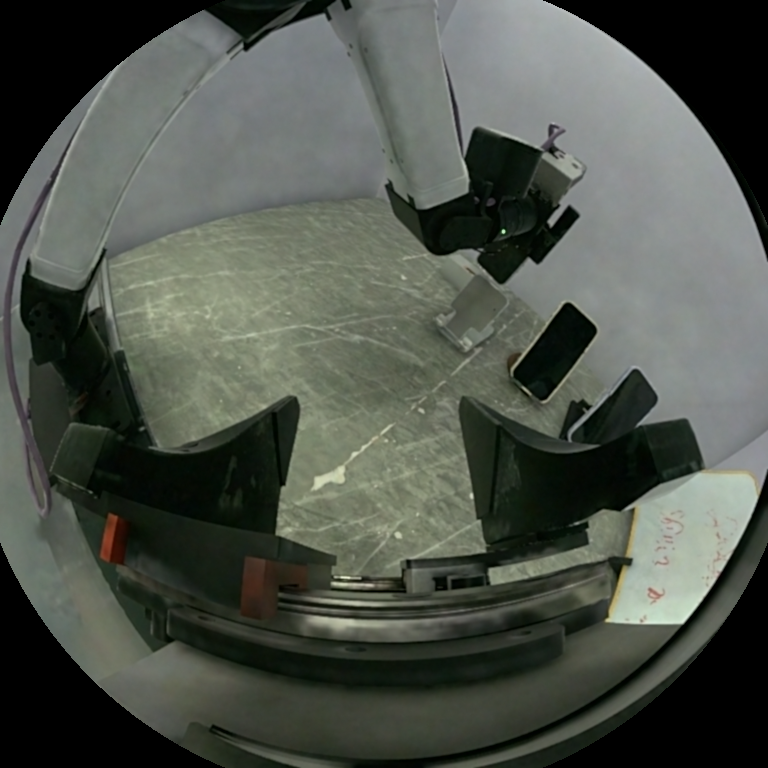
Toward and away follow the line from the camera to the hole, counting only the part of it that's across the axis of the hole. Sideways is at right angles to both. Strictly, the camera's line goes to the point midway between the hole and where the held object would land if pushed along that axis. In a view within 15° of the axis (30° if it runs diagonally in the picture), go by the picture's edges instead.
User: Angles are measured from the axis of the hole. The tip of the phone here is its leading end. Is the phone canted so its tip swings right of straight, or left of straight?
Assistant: Left

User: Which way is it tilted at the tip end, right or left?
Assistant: left

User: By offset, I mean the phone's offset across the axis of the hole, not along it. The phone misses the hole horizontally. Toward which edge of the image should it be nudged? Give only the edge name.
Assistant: left
